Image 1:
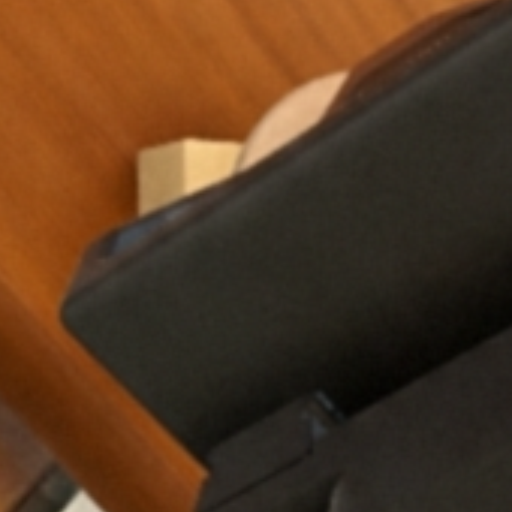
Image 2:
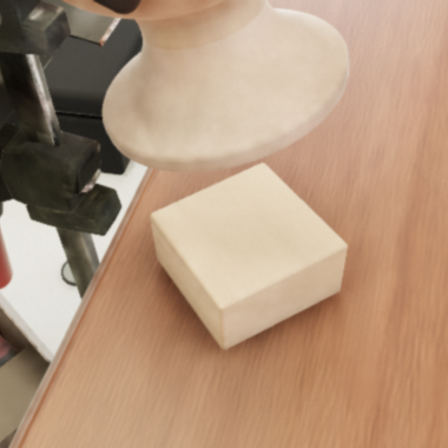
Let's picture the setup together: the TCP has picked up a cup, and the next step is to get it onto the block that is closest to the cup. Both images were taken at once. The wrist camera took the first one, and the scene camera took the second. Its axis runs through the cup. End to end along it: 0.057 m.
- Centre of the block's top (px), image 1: (269, 237)
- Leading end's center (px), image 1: (358, 223)
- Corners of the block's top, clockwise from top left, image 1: (184, 137), (344, 149), (349, 330), (188, 331)
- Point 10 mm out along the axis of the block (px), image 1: (306, 231)
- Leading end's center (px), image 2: (222, 94)
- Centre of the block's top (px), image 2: (244, 227)
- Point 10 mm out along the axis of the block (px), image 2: (243, 192)
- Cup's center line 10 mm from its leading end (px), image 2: (209, 43)
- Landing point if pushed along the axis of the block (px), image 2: (226, 213)
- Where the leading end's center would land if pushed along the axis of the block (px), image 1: (240, 241)

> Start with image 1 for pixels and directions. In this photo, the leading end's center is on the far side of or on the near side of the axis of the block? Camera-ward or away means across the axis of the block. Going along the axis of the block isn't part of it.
Near side

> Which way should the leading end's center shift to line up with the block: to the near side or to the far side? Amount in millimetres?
5.3 mm to the far side

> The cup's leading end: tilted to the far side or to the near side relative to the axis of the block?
Far side

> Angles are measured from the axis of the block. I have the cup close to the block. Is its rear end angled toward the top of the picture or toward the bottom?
Bottom

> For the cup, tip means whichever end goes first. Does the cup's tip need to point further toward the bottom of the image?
Yes
